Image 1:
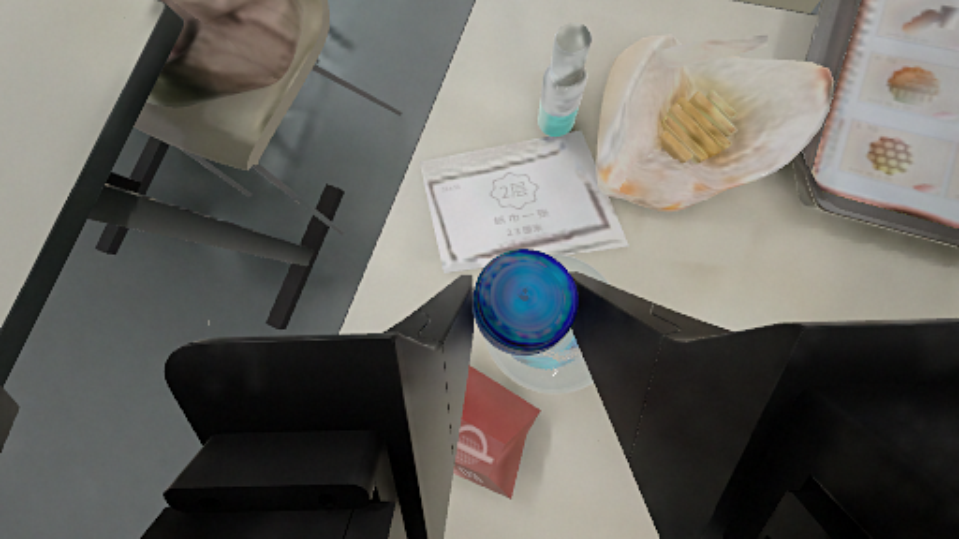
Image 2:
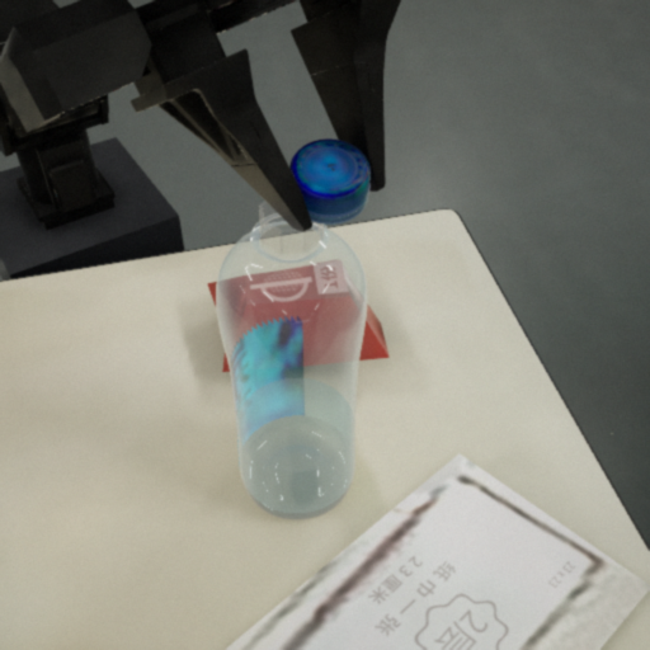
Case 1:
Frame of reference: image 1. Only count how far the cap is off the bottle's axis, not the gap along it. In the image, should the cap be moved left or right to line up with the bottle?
Right

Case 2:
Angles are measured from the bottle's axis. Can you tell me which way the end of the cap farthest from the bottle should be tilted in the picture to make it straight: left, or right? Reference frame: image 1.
Left

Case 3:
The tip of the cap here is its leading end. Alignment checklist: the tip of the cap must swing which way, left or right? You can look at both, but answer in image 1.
right

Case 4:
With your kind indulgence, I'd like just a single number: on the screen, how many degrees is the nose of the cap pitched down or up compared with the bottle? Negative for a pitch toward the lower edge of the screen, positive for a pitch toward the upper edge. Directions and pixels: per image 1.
-12°

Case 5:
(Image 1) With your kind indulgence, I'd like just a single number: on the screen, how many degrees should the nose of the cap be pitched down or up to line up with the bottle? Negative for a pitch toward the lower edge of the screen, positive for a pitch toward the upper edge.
+12°

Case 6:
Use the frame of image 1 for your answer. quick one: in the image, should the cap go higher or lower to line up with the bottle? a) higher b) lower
b

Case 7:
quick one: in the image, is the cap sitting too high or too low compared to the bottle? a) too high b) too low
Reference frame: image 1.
a

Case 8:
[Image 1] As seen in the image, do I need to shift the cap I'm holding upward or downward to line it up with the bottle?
downward
